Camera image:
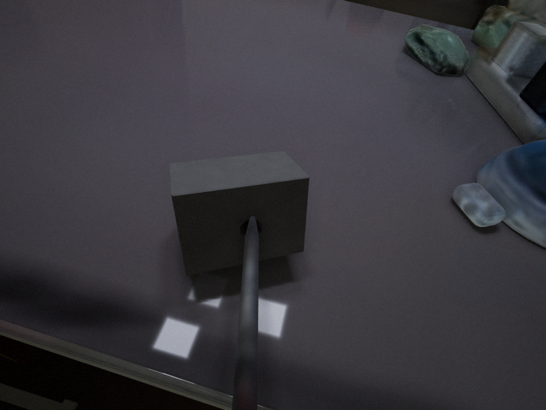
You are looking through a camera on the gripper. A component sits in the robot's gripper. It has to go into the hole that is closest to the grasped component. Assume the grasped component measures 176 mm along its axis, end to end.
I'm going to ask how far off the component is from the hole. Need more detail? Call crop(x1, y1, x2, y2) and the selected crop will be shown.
crop(200, 160, 300, 260)
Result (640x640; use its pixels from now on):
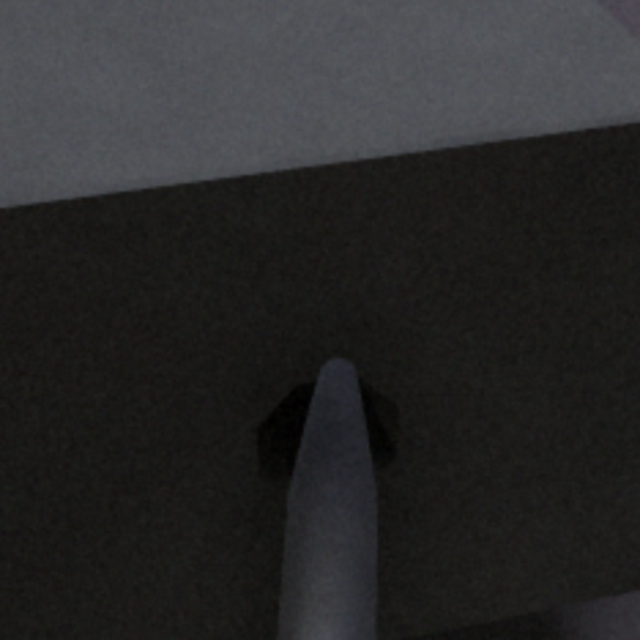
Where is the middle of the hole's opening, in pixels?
[328, 442]
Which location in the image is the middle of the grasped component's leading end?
[338, 370]
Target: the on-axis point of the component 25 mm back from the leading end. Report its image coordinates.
[330, 573]
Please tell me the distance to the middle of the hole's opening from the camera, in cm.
15.6 cm
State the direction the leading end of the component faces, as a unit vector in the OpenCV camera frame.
[-0.04, -0.49, 0.87]
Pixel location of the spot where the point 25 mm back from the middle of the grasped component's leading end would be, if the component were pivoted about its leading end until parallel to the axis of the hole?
[434, 566]
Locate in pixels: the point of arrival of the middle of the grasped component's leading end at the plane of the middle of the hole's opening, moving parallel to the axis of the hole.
[325, 344]
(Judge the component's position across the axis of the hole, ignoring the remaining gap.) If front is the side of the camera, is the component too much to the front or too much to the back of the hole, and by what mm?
Too much to the front, 8.9 mm.
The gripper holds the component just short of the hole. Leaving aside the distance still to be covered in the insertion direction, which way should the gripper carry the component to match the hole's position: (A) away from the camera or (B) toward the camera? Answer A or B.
A
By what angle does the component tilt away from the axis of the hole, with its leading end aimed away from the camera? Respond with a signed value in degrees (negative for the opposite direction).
6
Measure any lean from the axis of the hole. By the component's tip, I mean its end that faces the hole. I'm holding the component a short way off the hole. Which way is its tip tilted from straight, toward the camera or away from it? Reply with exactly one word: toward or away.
away
